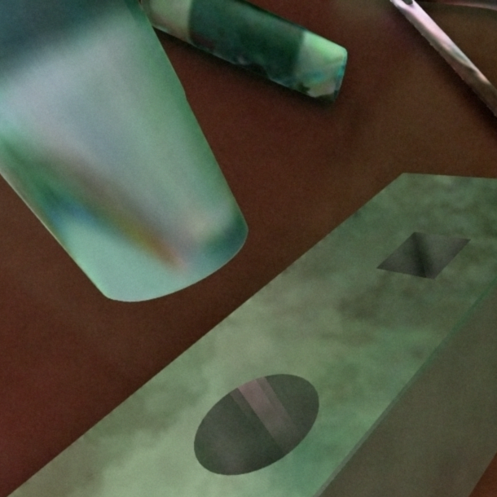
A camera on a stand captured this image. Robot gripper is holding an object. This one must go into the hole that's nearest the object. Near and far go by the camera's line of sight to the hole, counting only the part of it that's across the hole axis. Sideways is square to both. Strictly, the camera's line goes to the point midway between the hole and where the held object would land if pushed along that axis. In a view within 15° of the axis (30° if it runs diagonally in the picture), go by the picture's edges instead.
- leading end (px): [179, 260]
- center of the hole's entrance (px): [256, 420]
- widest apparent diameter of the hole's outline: 137 px
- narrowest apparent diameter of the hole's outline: 83 px
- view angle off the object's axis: 71.3°
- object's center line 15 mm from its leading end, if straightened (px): [103, 142]
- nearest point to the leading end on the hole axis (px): [154, 276]
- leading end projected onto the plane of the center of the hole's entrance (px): [273, 404]

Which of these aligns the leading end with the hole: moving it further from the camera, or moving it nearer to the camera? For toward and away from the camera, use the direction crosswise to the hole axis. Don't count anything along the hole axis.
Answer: nearer

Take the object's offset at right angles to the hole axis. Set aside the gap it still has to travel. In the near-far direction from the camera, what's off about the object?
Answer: It's too far from the camera.

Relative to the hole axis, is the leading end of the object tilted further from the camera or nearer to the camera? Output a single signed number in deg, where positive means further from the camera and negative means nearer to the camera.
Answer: -2.7

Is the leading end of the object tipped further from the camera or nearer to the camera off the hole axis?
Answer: nearer

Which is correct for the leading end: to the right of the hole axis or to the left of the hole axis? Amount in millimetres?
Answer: 4 mm right
